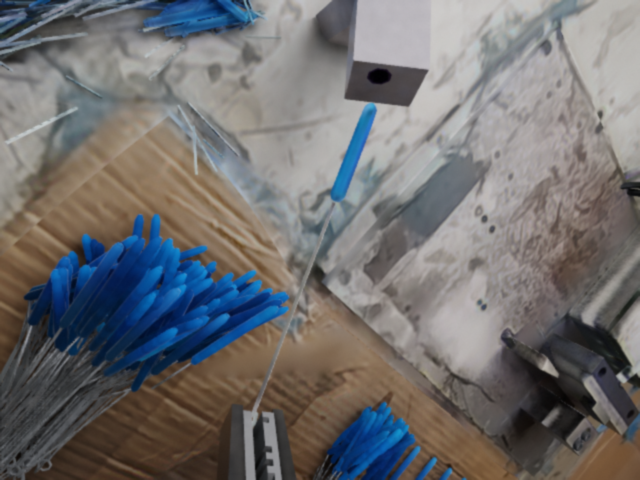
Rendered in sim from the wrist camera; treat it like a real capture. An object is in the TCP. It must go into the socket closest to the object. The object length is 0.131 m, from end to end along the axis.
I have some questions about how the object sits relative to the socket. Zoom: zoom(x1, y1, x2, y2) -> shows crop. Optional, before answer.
zoom(290, 30, 420, 160)
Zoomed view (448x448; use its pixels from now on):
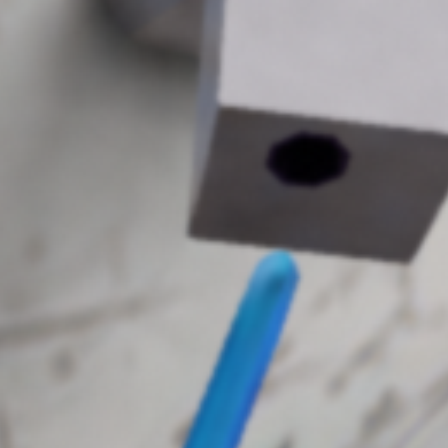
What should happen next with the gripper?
Tilt the object's back end 15.7° right, pivoting on its leading end. Shift the object 2.2 mm right and 1.6 mm toward the camera. Then slide it straight in.
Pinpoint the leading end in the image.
(283, 258)
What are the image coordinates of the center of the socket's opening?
(307, 160)
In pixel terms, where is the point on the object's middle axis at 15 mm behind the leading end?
(242, 365)
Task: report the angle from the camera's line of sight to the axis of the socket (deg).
52.7
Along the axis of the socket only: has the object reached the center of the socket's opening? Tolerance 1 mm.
No
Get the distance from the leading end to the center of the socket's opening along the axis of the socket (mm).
12.1
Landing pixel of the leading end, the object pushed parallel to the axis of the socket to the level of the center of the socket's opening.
(288, 169)
